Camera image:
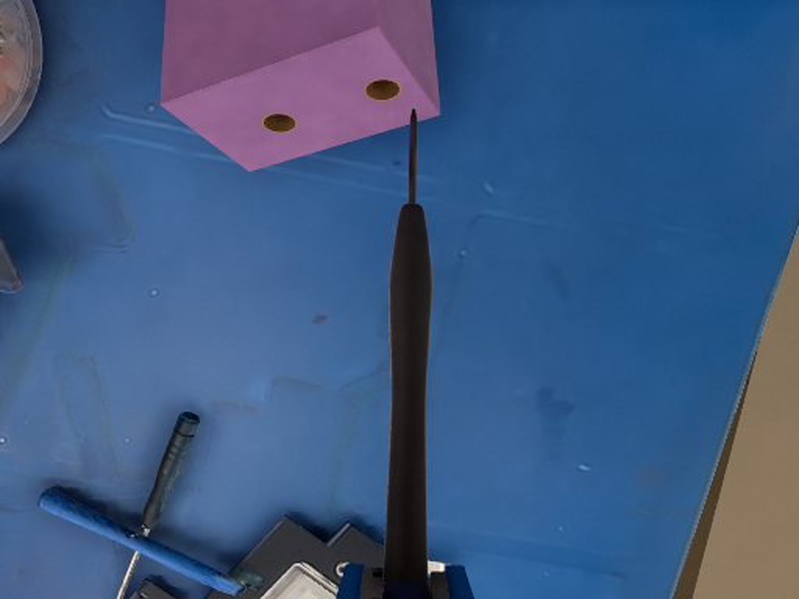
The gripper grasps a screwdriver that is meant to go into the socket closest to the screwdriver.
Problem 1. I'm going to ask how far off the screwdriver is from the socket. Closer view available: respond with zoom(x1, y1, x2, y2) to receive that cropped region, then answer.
zoom(310, 40, 500, 230)
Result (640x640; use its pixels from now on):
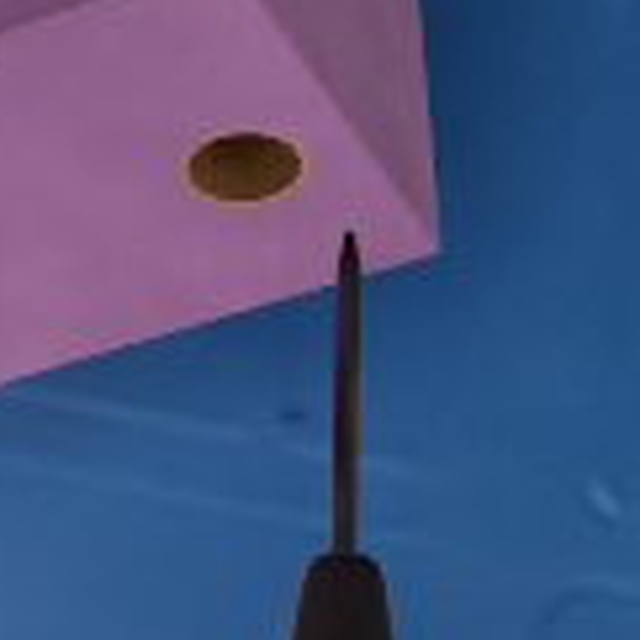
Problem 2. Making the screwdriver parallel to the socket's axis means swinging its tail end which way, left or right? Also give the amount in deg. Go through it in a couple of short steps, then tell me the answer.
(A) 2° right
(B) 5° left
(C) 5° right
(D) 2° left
Leading end at [349, 232]
20 mm back along its center line: [345, 494]
If it were straight, that would be at [369, 493]
The difference has a component of 24.4 px left
At about 15.33 px/mm, that's 24.4 / 15.33 = 1.6 mm
Its tail end leans asin(1.6 / 20) = 5° that way, so its leading end points right
Final answer: C
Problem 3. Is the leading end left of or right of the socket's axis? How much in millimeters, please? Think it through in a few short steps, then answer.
Leading end at [349, 232], socket at [244, 168]
Gap along the axis ≈ 3.8 mm
Pushed straight in, it lands at [346, 184]
Its miss has a component of 100.5 px right
Scale that way ≈ 14.72 px/mm
Offset = 100.5 / 14.72 = 6.8 mm
Final answer: Right, 6.8 mm
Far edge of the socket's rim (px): [247, 201]
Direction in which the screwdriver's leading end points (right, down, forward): [0.02, -0.94, 0.33]
